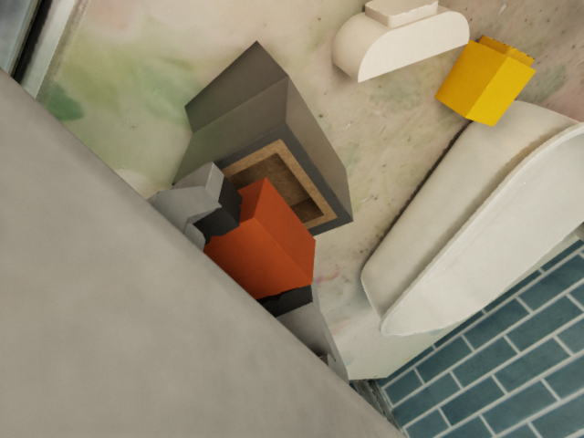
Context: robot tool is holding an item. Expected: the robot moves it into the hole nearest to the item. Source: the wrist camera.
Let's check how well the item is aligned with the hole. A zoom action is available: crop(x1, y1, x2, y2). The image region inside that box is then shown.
crop(130, 70, 360, 300)
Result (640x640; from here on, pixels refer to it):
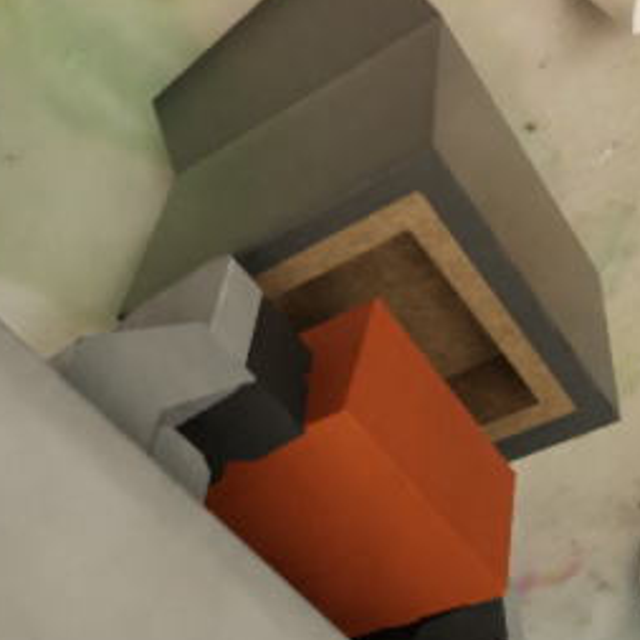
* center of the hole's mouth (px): (373, 371)
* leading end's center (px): (356, 408)
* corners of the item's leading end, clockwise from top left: (216, 375), (379, 295), (493, 441), (337, 500)
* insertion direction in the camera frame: [0.02, -0.72, 0.69]
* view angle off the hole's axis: 44°
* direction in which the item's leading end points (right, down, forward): [0.11, -0.67, 0.74]
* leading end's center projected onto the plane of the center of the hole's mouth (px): (364, 341)

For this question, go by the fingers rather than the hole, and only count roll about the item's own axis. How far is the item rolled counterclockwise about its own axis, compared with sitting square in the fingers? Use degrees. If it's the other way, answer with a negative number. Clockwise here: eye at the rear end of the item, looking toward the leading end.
0

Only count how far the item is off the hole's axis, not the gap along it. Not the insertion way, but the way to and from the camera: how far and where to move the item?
5.6 mm farther from the camera

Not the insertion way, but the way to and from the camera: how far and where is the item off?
5.6 mm too close to the camera

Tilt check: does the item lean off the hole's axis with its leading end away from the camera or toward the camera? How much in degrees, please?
away, 3°

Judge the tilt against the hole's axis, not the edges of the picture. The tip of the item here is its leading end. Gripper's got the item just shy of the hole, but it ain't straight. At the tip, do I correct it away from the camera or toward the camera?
Toward

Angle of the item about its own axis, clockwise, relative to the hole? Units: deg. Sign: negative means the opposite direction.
-1
